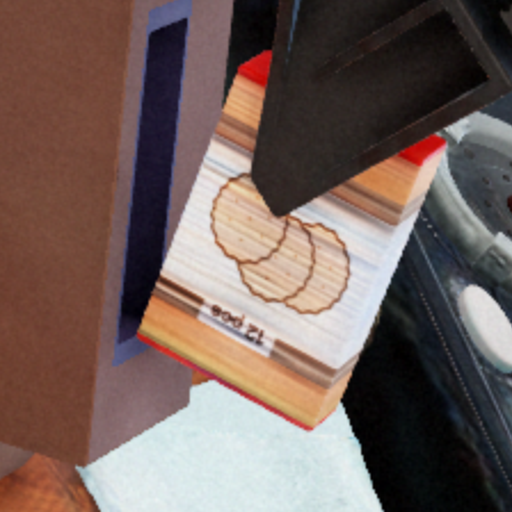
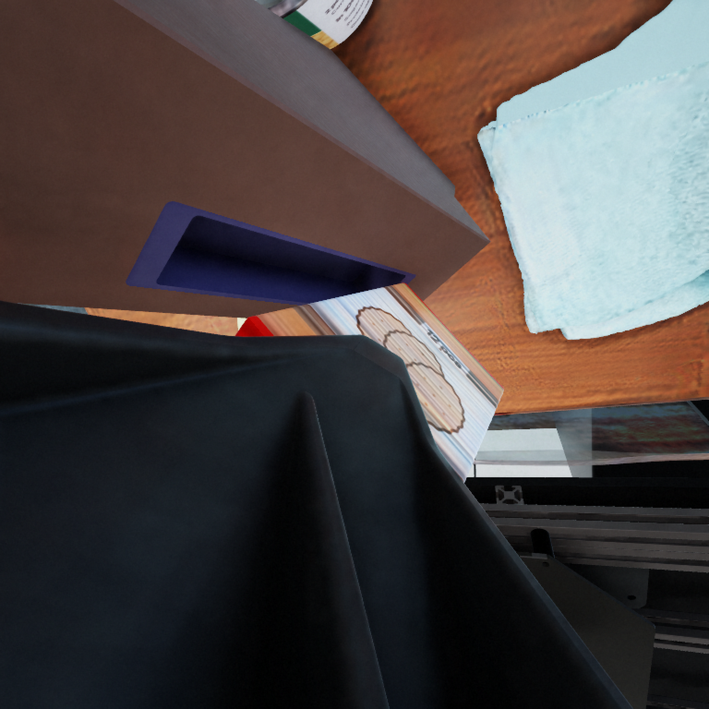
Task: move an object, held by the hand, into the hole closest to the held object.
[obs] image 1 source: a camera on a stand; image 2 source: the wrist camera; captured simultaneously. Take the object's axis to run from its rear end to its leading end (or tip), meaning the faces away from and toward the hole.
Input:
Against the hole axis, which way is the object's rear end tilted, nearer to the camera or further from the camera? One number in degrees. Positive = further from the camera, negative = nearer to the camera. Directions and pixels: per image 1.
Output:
9.1

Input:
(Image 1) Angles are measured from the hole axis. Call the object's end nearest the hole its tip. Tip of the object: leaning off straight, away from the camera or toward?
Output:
Toward

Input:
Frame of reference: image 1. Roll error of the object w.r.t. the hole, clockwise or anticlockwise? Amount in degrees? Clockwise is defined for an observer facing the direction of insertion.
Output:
anticlockwise, 1.1°

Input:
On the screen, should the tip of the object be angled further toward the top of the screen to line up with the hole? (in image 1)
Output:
No

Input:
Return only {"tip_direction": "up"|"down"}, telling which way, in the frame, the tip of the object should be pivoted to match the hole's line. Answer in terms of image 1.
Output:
{"tip_direction": "down"}

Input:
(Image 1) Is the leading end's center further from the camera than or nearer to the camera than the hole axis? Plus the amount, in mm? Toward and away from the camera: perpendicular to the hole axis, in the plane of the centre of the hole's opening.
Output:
further, 0.2 mm
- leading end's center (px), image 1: (199, 194)
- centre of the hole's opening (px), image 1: (152, 182)
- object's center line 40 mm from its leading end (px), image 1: (348, 273)
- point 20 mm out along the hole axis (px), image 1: (227, 201)
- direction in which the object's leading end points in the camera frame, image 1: [-0.83, -0.45, 0.33]
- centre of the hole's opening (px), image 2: (311, 278)
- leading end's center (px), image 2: (332, 314)
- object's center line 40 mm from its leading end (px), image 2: (436, 431)
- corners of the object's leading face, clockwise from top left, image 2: (246, 314), (404, 280), (373, 314), (206, 373)
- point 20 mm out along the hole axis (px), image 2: (345, 337)
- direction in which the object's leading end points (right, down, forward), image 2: [-0.65, -0.74, 0.15]
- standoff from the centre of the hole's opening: 12.6 mm
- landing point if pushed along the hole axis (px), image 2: (312, 278)
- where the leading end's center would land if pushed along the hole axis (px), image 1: (152, 182)
